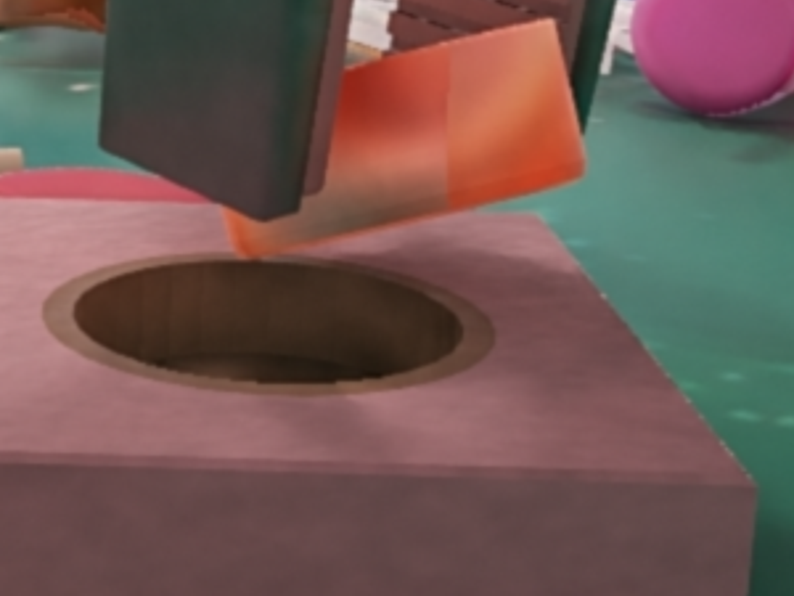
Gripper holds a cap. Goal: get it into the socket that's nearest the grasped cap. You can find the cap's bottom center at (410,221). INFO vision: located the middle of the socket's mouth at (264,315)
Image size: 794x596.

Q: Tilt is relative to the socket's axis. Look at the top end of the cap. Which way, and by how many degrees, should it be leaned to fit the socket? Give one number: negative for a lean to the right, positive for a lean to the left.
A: -17°
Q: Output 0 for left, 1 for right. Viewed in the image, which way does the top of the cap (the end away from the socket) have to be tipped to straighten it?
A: 1
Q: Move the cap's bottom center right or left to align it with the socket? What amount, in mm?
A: 12 mm left
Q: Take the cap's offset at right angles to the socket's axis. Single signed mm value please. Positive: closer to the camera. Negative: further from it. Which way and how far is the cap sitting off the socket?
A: -8
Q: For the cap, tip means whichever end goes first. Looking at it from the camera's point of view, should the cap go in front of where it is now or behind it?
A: front
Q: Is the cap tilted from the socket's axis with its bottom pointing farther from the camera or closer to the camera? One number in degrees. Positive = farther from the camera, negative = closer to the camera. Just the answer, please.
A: -15
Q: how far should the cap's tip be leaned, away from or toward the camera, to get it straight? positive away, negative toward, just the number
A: +15°
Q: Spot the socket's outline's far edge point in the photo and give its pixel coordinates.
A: (274,261)
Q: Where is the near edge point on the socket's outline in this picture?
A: (253,382)
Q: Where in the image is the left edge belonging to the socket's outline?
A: (71,302)
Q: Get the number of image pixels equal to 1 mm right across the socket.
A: 11.5
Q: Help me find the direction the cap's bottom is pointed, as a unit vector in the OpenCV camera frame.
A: [0.23, 0.97, -0.09]
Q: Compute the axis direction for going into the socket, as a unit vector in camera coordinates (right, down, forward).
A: [-0.02, 0.98, 0.19]
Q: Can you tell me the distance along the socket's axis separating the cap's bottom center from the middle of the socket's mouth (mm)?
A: 7
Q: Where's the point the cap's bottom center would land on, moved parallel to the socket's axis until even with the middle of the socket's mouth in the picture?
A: (406,297)
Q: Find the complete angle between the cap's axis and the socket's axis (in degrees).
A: 22
